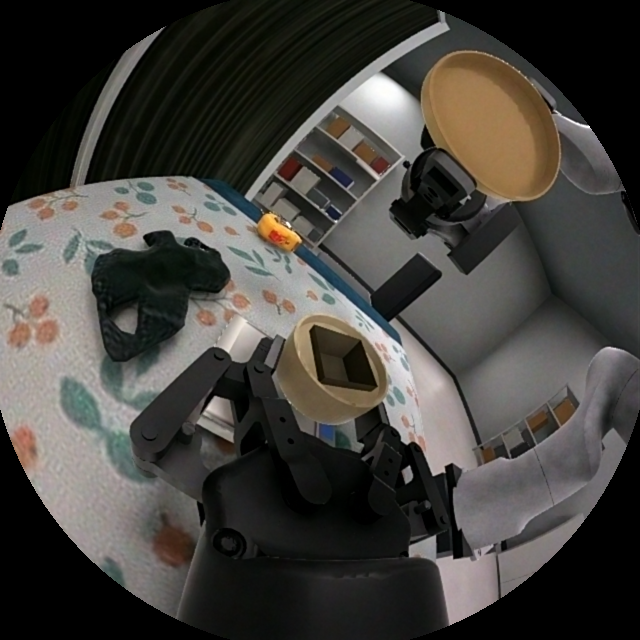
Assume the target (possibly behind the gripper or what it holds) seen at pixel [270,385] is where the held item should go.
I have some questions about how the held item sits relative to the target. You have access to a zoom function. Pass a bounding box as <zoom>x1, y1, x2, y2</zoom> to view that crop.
<zoom>90, 240, 360, 510</zoom>
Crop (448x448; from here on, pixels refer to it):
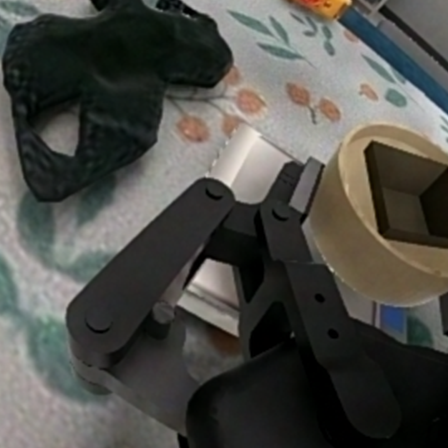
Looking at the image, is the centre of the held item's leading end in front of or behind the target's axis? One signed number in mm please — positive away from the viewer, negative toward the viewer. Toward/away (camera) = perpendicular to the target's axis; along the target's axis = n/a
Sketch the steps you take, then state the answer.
Leading end at [382, 232], target at [299, 240]
Gap along the axis ≈ 39.3 mm
Pushed straight on, it lands at [326, 272]
Its miss has a component of 2.3 px away from the viewer
Scale that way ≈ 1.57 px/mm
Offset = 2.3 / 1.57 = 1.5 mm
Final answer: 1.5
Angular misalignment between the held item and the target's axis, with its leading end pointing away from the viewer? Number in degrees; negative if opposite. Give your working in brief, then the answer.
Leading end at [382, 232]
20 mm back along its center line: [411, 204]
If it were straight, that would be at [417, 207]
The difference has a component of 3.0 px toward the viewer
At about 1.38 px/mm, that's 3.0 / 1.38 = 2.2 mm
Its back end leans asin(2.2 / 20) = 6° that way, so its leading end points away from the viewer
Final answer: 6
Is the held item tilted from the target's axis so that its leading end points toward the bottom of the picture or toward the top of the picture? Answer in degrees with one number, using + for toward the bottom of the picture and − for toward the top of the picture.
6
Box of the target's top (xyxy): [151, 119, 387, 376]
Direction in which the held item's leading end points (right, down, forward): [-0.52, 0.67, 0.52]
